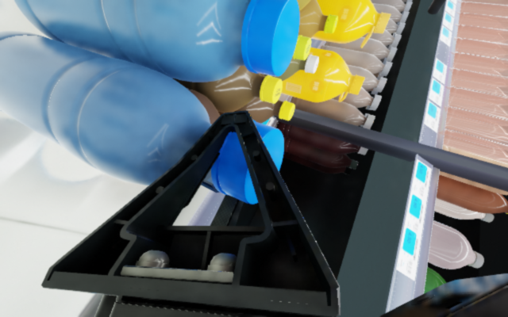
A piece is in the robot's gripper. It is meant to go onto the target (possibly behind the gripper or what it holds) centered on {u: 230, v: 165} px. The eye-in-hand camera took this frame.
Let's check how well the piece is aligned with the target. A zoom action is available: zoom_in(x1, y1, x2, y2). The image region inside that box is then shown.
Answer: zoom_in(190, 80, 350, 240)
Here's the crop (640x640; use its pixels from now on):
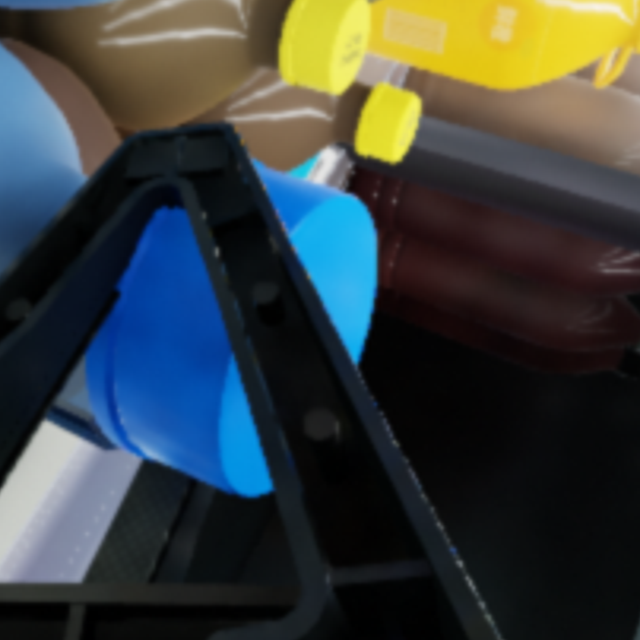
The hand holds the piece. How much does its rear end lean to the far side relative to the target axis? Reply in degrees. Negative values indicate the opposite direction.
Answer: -7
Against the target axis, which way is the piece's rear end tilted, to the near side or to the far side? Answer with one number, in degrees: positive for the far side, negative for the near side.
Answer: -7
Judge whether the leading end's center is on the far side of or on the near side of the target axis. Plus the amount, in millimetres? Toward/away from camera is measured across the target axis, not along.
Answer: near side, 7.7 mm
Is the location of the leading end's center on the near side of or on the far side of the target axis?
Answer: near side
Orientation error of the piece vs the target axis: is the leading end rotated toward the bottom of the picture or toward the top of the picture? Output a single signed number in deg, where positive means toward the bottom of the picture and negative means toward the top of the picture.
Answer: +2
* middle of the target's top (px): [163, 339]
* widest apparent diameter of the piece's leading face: 314 px
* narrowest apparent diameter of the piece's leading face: 163 px
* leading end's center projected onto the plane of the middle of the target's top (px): [160, 292]
